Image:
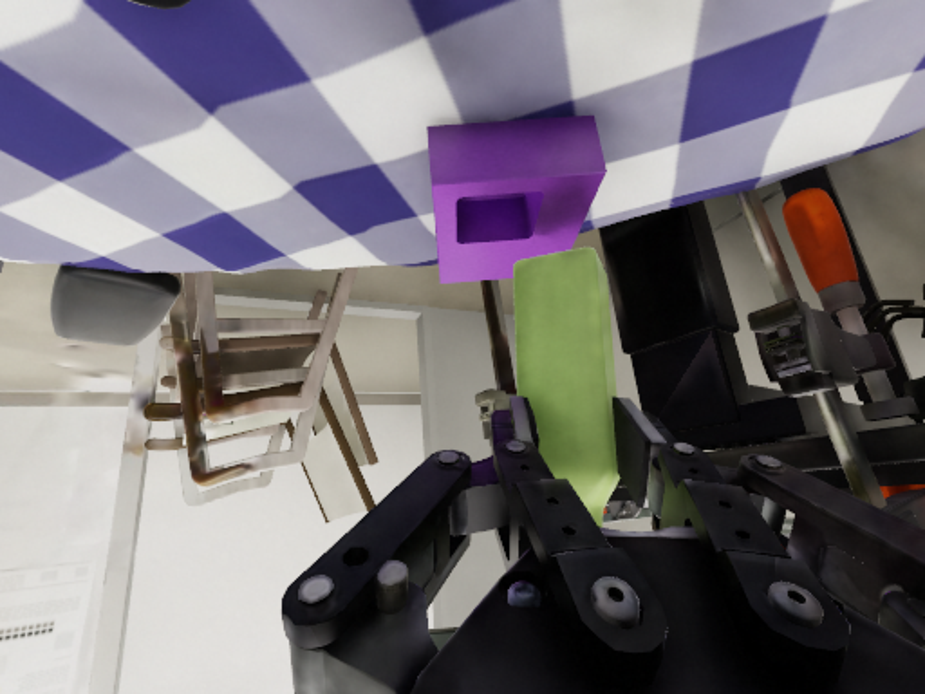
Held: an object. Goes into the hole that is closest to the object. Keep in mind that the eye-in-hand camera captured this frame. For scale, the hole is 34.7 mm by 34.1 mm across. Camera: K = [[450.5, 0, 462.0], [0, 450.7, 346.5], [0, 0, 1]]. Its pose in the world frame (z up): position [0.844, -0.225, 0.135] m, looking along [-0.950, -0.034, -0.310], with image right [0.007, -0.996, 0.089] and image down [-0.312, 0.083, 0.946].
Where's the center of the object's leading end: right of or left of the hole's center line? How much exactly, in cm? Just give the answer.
right, 2.28 cm
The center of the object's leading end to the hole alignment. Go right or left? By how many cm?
left, 2.28 cm
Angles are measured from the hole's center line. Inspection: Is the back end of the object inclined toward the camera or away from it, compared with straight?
The back end is inclined 4° away from the camera.
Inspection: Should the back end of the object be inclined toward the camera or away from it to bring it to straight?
The back end should be inclined 4° toward the camera.
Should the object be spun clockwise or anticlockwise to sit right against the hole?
clockwise
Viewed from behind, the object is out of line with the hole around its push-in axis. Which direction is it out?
Counterclockwise
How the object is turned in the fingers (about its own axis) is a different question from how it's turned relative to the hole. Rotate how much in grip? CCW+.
-24°
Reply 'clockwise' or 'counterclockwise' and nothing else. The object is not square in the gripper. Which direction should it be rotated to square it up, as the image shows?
clockwise
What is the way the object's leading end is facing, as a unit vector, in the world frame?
[0.10, -0.08, -0.99]
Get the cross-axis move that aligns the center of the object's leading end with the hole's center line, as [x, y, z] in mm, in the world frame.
[-1.2, 23.1, 0.0]
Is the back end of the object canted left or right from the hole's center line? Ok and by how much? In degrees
left, 6 degrees
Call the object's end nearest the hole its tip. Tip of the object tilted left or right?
Right
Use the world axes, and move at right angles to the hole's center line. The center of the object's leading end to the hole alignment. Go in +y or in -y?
+y
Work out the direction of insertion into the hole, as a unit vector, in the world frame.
[0.00, 0.00, -1.00]
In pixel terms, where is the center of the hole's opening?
(497, 219)
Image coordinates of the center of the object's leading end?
(561, 265)
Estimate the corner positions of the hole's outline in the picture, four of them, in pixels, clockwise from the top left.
(455, 197), (545, 191), (531, 238), (456, 244)
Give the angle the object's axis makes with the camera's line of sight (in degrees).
68 degrees
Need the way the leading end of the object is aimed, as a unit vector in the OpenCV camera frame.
[-0.01, -0.98, 0.22]
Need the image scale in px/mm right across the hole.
2.4
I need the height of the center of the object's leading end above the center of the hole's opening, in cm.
2.42 cm
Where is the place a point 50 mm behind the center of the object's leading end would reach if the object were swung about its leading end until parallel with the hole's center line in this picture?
(582, 386)
